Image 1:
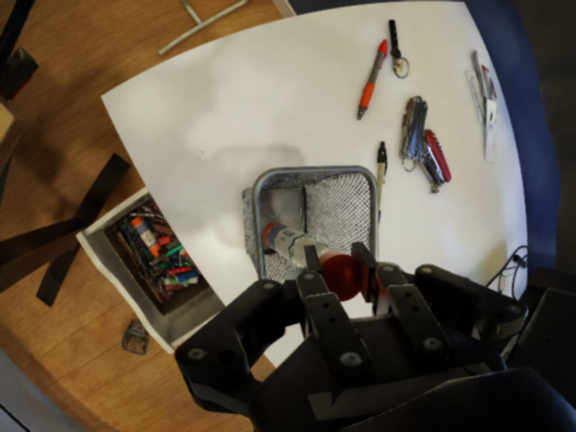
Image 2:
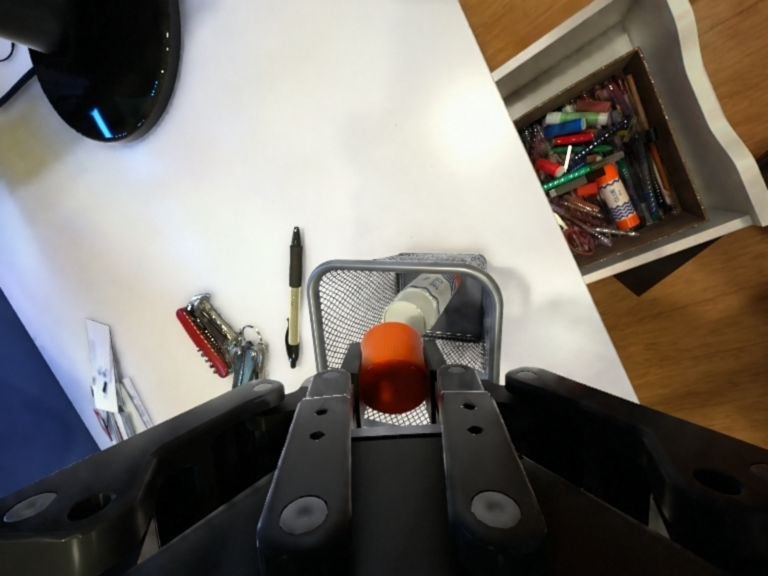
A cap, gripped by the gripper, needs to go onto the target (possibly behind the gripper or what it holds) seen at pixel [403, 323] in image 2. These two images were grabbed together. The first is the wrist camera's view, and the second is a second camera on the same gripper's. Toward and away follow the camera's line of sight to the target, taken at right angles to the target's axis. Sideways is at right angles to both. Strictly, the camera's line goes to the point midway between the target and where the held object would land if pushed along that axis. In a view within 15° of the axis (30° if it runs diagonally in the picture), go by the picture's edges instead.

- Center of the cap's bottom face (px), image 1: (334, 271)
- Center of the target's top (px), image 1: (318, 258)
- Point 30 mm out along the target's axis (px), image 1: (340, 269)
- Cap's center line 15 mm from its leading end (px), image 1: (338, 275)
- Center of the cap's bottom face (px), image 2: (392, 348)
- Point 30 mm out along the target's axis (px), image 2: (381, 348)
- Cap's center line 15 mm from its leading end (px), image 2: (393, 372)
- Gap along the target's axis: 30 mm
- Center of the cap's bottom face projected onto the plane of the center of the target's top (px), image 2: (412, 323)
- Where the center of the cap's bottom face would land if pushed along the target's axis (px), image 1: (312, 259)
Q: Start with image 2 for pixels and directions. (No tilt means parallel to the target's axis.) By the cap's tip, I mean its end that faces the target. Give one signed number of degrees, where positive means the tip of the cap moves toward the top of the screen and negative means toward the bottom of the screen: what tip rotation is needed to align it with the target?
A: -10
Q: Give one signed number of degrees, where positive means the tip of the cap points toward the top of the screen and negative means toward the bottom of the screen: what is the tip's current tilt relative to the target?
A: 10
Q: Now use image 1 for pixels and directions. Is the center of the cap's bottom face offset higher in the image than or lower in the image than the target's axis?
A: Lower
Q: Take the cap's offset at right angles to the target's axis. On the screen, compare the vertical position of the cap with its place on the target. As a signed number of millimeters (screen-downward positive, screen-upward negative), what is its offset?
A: +3 mm
